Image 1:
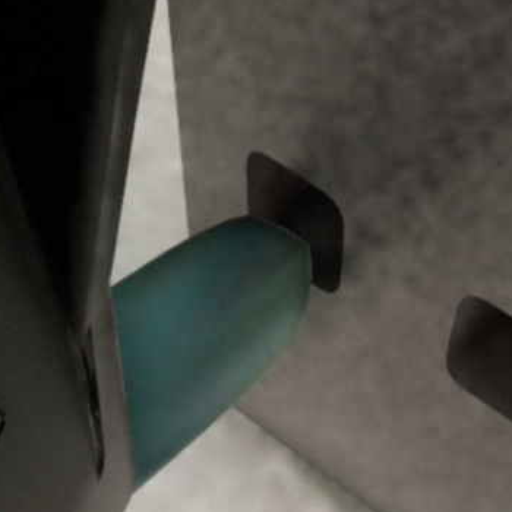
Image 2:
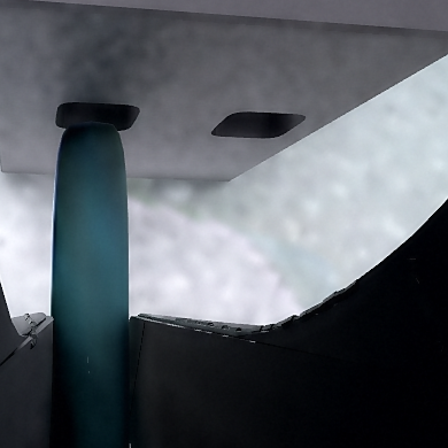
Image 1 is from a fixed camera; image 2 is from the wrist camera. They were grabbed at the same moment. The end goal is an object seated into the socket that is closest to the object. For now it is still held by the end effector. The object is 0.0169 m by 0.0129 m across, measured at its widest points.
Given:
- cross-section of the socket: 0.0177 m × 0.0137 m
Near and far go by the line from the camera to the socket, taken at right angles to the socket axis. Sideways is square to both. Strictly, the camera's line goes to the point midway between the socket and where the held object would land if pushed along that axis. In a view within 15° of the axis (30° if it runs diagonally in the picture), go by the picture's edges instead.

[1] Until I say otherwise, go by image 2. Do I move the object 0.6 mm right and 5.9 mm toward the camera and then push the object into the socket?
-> Not yet. Tilt the object's tail end 10° away from the camera, pivoting on its leading end. Turn it 7° clockwise, as seen from its tail end. Then make that move, and guide it straight in.
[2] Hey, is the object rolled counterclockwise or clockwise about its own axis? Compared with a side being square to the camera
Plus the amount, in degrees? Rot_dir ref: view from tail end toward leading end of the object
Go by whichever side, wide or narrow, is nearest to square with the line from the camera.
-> counterclockwise, 1°
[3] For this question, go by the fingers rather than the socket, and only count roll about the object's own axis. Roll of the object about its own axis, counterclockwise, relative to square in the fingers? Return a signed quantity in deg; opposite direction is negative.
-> +4
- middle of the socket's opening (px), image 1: (294, 225)
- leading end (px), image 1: (289, 259)
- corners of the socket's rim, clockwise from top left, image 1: (245, 140), (347, 208), (338, 302), (247, 239)
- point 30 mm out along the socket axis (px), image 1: (96, 410)
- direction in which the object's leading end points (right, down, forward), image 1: [0.56, -0.52, 0.64]
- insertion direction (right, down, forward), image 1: [0.58, -0.63, 0.51]
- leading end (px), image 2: (92, 129)
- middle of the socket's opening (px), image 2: (96, 117)
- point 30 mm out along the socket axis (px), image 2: (93, 293)
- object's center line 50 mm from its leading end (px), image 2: (89, 415)
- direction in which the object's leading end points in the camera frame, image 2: [0.00, -0.97, 0.23]
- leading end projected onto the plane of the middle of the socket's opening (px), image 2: (92, 126)
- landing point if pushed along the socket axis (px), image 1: (292, 256)
